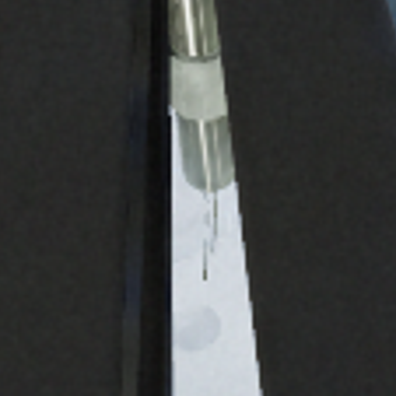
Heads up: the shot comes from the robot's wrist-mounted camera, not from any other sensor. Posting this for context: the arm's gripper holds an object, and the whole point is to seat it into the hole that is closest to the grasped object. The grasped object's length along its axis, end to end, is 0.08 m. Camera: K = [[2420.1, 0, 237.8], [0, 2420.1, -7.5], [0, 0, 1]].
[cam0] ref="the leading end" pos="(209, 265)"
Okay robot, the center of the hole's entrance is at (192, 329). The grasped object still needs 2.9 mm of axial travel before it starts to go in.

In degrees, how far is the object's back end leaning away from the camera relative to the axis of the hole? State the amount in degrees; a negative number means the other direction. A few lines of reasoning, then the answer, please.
Leading end at (209, 265)
20 mm back along its center line: (191, 88)
If it were straight, that would be at (183, 84)
The difference has a component of 5.3 px nearer to the camera
At about 14.1 px/mm, that's 5.3 / 14.1 = 0.4 mm
Its back end leans asin(0.4 / 20) = 1° that way, so its leading end points further from the camera
Answer: -1
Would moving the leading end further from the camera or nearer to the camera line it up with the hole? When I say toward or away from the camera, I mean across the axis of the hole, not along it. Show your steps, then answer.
Leading end at (209, 265), hole at (192, 329)
Gap along the axis ≈ 2.9 mm
Pushed straight in, it lands at (212, 289)
Its miss has a component of 36.4 px further from the camera
Scale that way ≈ 13.42 px/mm
Offset = 36.4 / 13.42 = 2.7 mm
Answer: nearer
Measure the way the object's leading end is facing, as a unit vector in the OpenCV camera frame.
[0.04, 0.60, 0.80]
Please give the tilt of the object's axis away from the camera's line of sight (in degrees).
31 degrees
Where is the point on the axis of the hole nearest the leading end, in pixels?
(189, 306)
